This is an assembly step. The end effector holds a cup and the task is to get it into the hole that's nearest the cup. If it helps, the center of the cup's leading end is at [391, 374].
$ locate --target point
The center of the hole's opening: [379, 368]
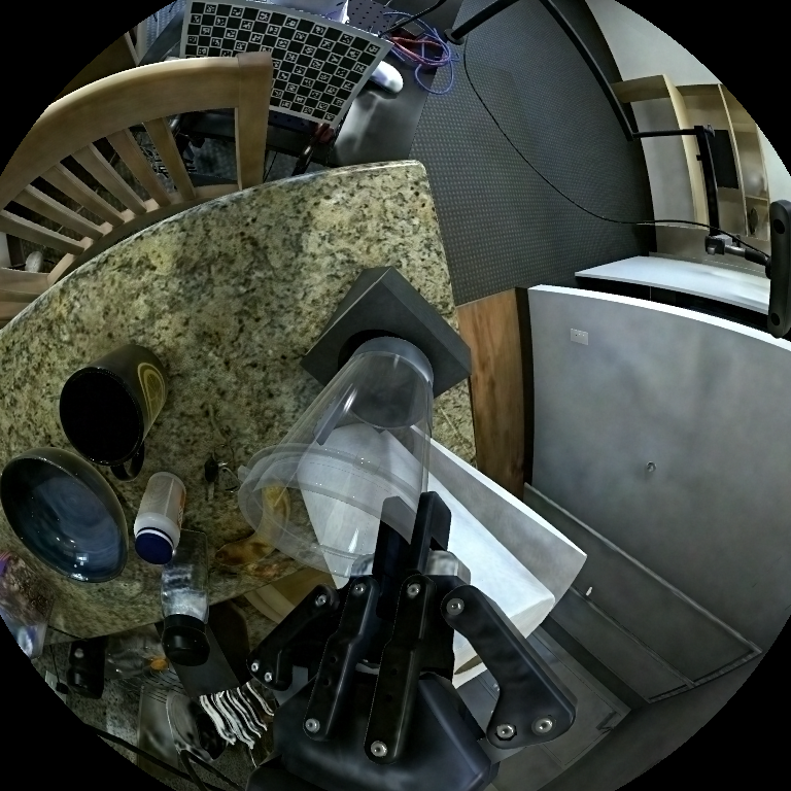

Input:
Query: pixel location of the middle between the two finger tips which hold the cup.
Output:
[417, 504]

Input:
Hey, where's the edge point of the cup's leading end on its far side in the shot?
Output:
[379, 403]

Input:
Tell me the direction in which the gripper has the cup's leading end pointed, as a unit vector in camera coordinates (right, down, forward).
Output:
[0.19, -0.58, 0.79]

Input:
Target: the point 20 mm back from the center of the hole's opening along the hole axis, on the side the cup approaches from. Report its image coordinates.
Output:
[373, 381]

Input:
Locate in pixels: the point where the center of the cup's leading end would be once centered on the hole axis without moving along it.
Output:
[377, 372]

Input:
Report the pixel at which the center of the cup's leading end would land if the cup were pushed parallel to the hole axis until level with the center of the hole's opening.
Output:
[392, 370]

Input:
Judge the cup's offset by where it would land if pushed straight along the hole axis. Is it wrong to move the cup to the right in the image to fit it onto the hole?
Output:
Yes

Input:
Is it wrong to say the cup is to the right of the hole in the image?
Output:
No

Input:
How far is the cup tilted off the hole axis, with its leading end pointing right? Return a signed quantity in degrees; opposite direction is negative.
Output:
1

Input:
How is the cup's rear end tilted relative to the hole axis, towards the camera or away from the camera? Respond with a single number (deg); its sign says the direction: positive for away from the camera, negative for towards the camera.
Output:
0

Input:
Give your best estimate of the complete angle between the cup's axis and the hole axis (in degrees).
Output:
1°
